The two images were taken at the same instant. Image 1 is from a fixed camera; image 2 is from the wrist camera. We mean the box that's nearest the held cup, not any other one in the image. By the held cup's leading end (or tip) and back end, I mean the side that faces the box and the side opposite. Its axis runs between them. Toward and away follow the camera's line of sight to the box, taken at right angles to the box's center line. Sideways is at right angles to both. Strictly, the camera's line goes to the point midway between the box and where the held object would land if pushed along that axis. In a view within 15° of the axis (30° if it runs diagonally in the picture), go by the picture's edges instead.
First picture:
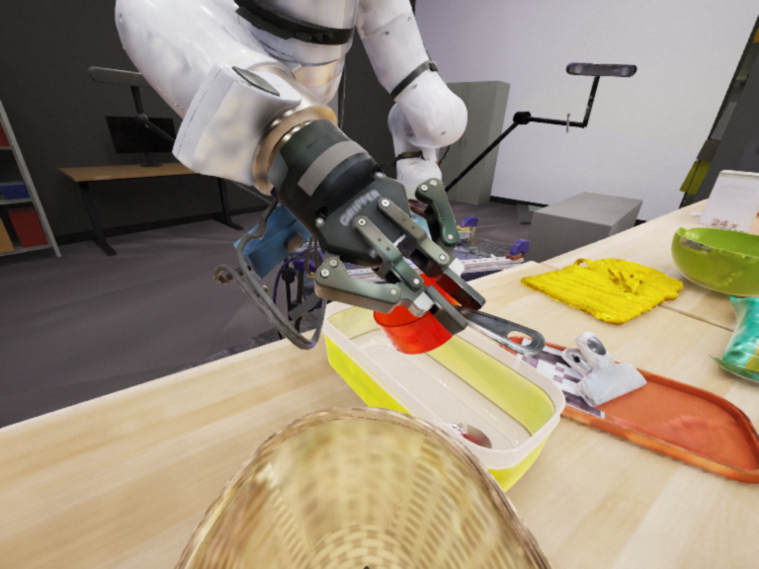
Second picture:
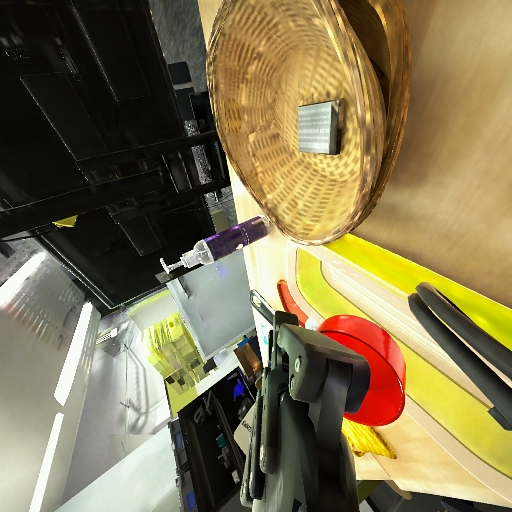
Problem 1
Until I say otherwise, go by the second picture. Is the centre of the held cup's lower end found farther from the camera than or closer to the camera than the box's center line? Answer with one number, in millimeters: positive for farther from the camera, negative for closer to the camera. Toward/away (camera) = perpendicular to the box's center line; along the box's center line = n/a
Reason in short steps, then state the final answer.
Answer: The second picture: leading end at x=355, y=351, box at x=370, y=339
The first picture: leading end at x=426, y=326, box at x=423, y=344
Let g be the gap along the axis, d the offset away from the second picture's camera, and s the offset downward in the second picture
s ≈ -0.4 mm
In the second picture it looks 17.1 mm out along the axis: 0.85 g + 0.53 d = 17.1
In the first picture it looks 0.4 mm across the axis (right is positive): 0.77 d - 0.64 s = 0.4
Solving: g = 20.0 mm, d = 0.2 mm
=> 0.2
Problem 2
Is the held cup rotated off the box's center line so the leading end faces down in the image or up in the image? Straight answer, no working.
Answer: Up
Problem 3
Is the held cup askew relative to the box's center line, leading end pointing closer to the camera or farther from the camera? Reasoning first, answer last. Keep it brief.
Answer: Leading end at x=355, y=351
10 mm back along its center line: x=352, y=358
If it were straight, that would be at x=348, y=358
The difference has a component of 2.3 px closer to the camera
At about 0.5 px/mm, that's 2.3 / 0.5 = 4.6 mm
Its back end leans asin(4.6 / 10) = 27° that way, so its leading end points farther from the camera
=> Farther
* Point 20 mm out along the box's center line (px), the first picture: x=425, y=326
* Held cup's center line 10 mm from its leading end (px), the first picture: x=421, y=318
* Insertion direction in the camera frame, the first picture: [-0.04, 0.90, 0.43]
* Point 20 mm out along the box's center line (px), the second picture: x=356, y=352
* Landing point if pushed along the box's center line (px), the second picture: x=369, y=338
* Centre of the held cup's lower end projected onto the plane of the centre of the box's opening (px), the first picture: x=424, y=344
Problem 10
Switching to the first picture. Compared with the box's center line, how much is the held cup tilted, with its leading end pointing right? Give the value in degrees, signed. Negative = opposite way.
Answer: 29
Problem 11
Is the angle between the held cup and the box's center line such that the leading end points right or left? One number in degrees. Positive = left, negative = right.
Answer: -29
